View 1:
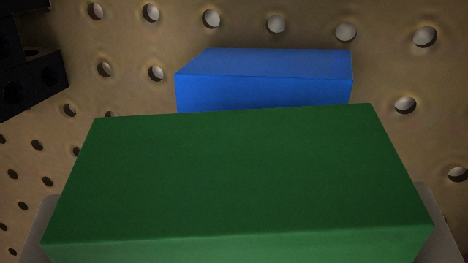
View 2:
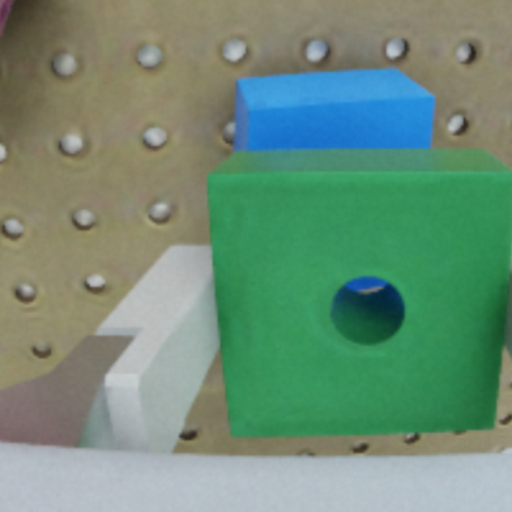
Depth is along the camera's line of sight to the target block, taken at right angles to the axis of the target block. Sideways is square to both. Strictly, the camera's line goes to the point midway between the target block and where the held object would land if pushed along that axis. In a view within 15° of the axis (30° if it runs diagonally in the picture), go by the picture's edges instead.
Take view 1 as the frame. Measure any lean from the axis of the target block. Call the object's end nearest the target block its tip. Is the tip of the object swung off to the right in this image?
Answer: No.

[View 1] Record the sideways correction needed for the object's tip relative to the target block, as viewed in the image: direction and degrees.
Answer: Right, 19°

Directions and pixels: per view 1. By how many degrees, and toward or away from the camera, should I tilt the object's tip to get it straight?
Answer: 8 degrees, away from the camera.

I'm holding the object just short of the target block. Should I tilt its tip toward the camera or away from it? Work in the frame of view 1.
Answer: Away from the camera.

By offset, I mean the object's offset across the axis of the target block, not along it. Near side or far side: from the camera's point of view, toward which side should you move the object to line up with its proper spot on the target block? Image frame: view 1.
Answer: Far side
